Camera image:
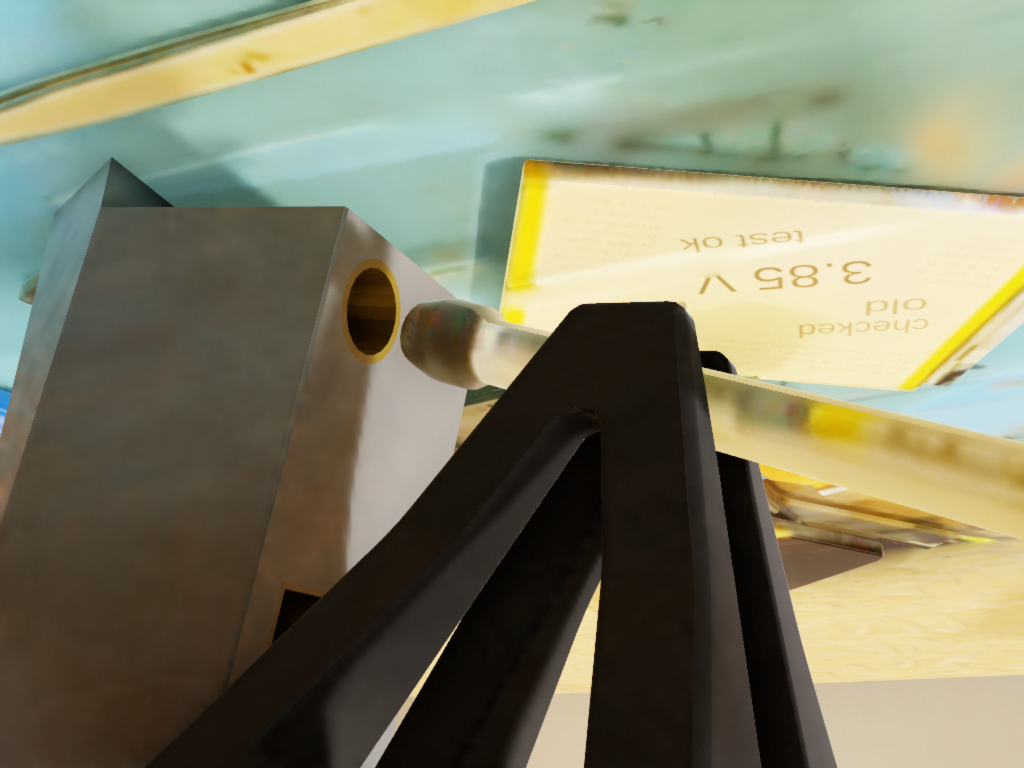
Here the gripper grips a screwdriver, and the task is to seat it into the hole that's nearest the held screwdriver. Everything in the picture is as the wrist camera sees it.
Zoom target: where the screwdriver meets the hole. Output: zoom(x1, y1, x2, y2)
zoom(290, 200, 570, 480)
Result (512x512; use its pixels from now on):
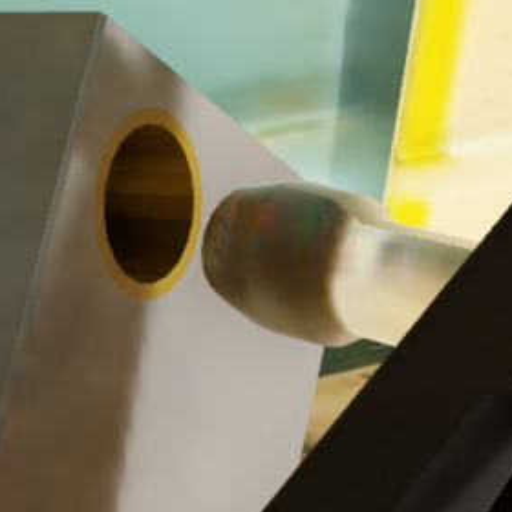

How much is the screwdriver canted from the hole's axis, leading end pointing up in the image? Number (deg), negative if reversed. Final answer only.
7.7

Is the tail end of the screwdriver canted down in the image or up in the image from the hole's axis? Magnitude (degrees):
down, 7.7°

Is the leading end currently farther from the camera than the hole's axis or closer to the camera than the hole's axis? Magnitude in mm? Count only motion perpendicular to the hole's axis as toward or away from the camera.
closer, 0.3 mm

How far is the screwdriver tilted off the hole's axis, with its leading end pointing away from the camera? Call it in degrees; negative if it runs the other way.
15.9
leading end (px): [246, 244]
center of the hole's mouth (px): [150, 204]
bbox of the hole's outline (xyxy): [103, 123, 194, 283]
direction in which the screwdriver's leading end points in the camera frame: [-0.72, -0.21, 0.66]
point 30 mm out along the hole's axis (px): [507, 221]
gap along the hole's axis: 8.9 mm
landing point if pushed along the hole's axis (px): [147, 239]
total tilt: 17.7°
